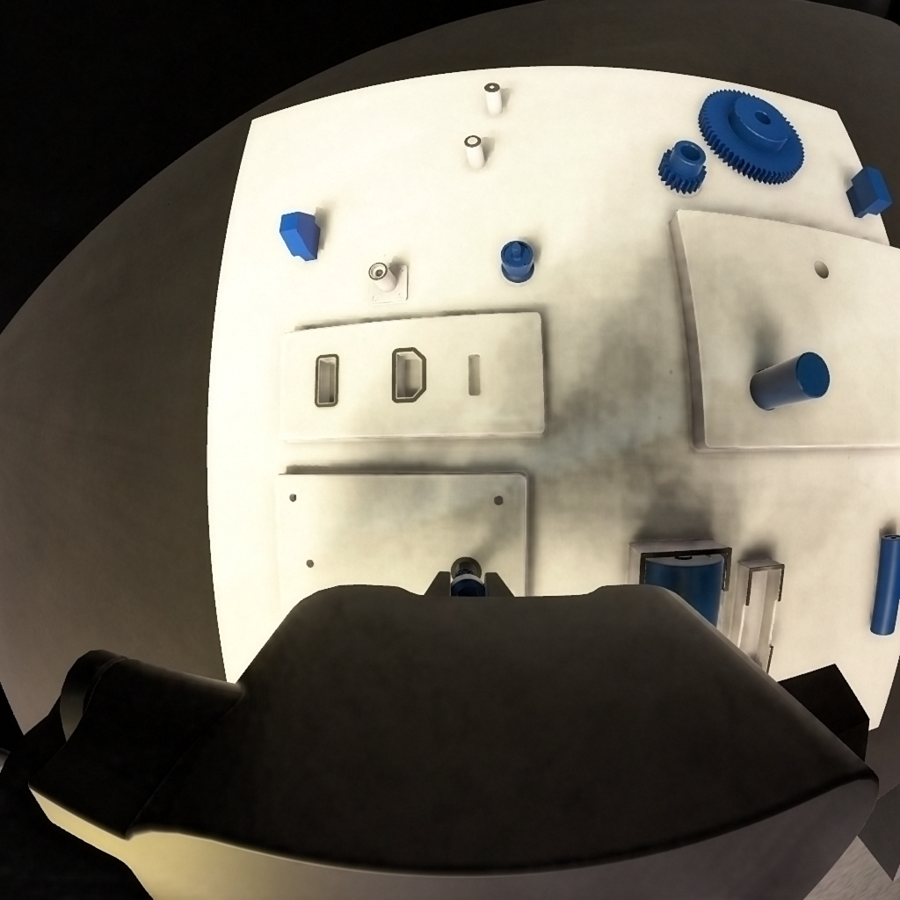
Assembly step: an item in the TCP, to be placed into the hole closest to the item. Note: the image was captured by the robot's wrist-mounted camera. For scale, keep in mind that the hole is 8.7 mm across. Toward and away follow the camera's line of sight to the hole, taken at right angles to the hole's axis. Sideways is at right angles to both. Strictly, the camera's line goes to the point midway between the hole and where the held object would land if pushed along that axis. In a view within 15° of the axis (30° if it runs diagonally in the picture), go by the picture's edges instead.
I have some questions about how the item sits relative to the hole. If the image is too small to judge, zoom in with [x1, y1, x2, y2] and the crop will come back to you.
[420, 540, 520, 640]
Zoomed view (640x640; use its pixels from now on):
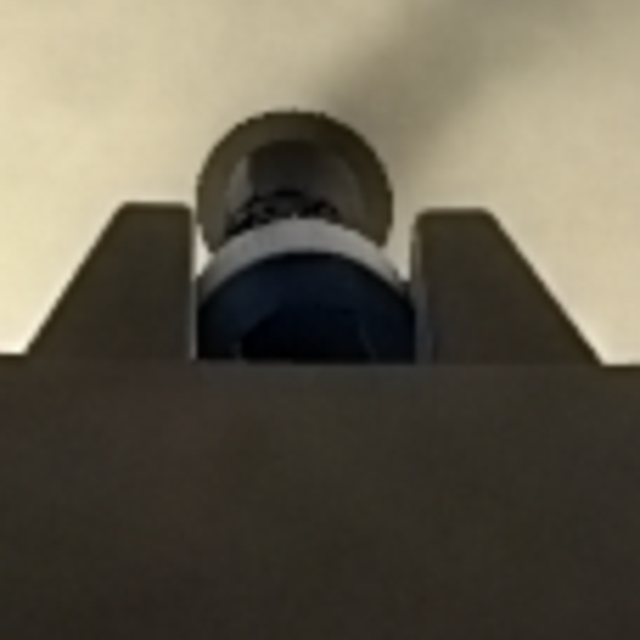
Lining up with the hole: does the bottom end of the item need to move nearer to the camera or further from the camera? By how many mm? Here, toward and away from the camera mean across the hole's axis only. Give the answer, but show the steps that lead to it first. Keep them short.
Leading end at [286, 249], hole at [293, 206]
Gap along the axis ≈ 4.7 mm
Pushed straight in, it lands at [296, 230]
Its miss has a component of 19.9 px further from the camera
Scale that way ≈ 15.12 px/mm
Offset = 19.9 / 15.12 = 1.3 mm
Answer: nearer, 1.3 mm
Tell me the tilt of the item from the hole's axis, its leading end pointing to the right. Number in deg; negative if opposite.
-8
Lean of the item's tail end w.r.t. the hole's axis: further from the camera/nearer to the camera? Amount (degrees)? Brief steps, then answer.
Leading end at [286, 249]
20 mm back along its center line: [298, 328]
If it were straight, that would be at [235, 342]
The difference has a component of 40.6 px nearer to the camera
At about 17.16 px/mm, that's 40.6 / 17.16 = 2.4 mm
Its tail end leans asin(2.4 / 20) = 7° that way, so its leading end points further from the camera
Answer: nearer, 7°
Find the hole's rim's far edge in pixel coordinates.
[260, 265]
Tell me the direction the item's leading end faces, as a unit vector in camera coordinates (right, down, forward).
[0.00, 0.07, 1.00]
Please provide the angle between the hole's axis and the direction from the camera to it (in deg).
16°
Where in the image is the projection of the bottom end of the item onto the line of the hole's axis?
[283, 224]
